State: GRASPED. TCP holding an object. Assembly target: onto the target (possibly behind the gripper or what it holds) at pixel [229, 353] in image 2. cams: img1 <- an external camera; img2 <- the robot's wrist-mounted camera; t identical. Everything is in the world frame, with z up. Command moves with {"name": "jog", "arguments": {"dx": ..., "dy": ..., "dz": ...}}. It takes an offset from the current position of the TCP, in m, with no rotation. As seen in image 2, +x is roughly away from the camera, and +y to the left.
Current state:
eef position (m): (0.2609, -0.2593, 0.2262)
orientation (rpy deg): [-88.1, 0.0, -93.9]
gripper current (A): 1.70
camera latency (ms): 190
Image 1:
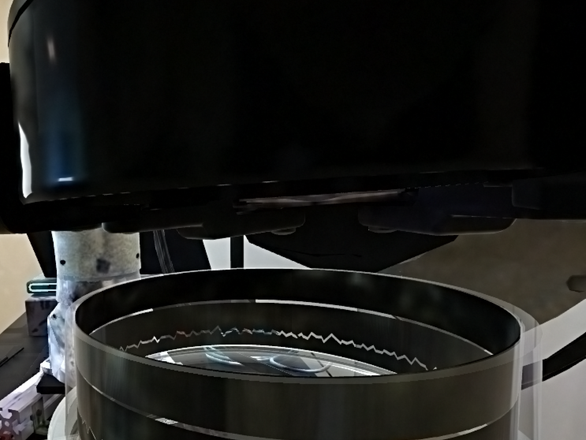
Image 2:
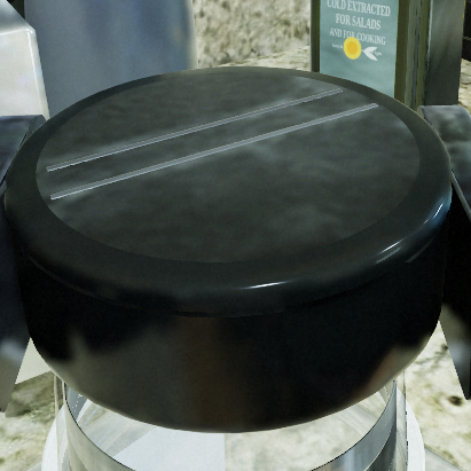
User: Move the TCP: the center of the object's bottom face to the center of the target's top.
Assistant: {"name": "jog", "arguments": {"dx": -0.0001, "dy": 0.0010, "dz": -0.0131}}
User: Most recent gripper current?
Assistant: 1.70 A
